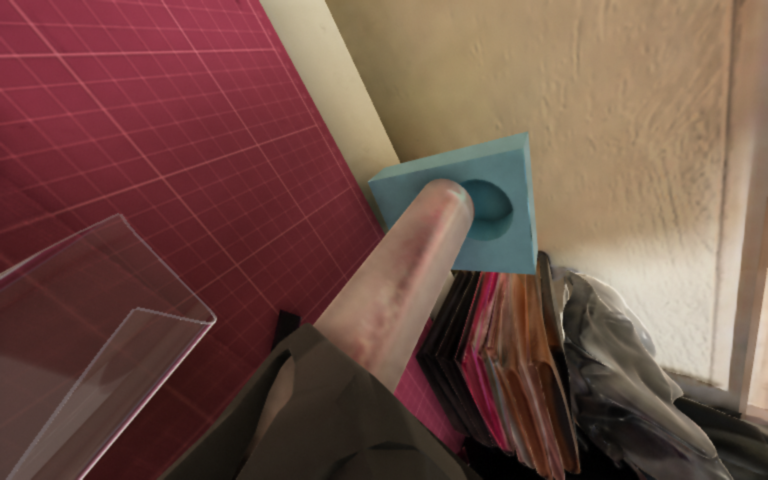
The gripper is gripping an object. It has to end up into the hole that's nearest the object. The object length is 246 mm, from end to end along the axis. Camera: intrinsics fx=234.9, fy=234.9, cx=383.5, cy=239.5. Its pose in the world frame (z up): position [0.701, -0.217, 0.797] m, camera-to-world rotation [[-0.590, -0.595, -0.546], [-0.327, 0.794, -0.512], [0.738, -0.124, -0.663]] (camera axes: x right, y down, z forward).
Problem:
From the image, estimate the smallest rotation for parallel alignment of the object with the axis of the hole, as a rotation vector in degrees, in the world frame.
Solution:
[1, 0, 0]
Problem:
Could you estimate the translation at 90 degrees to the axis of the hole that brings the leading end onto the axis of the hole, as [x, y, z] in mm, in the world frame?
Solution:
[-9.5, 2.7, 18.5]
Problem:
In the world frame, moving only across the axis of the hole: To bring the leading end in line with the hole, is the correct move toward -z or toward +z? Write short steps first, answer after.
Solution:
Move to the right ≈ 20.3 mm, along [-0.65, 0.19, 0.74]
Move further from the camera ≈ -5.2 mm, along [-0.71, 0.20, -0.67]
z: 20.3 × 0.74 + -5.2 × -0.67 = 18.5 mm
Answer: +z
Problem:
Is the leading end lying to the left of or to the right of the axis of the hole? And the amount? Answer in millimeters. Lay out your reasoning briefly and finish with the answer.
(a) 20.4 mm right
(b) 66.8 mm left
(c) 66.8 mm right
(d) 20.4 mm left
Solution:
Leading end at (446, 207), hole at (478, 212)
Gap along the axis ≈ 2.1 mm
Pushed straight in, it lands at (447, 206)
Its miss has a component of 30.2 px to the left
Scale that way ≈ 1.48 px/mm
Offset = 30.2 / 1.48 = 20.4 mm
Answer: d
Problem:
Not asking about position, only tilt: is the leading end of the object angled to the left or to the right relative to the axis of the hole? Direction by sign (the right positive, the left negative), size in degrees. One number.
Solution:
1
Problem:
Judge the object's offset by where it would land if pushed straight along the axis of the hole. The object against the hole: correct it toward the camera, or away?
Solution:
toward the camera
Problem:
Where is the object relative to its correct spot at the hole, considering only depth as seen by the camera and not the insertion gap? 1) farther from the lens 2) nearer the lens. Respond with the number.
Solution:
1
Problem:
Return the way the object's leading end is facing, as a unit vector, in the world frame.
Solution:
[-0.27, -0.96, 0.01]
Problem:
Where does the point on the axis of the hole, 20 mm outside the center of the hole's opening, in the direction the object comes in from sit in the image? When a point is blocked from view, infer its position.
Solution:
(471, 229)
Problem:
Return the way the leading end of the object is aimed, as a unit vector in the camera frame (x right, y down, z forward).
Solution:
[0.49, -0.60, 0.63]
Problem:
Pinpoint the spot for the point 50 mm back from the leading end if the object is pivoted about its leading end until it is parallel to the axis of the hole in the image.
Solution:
(419, 252)
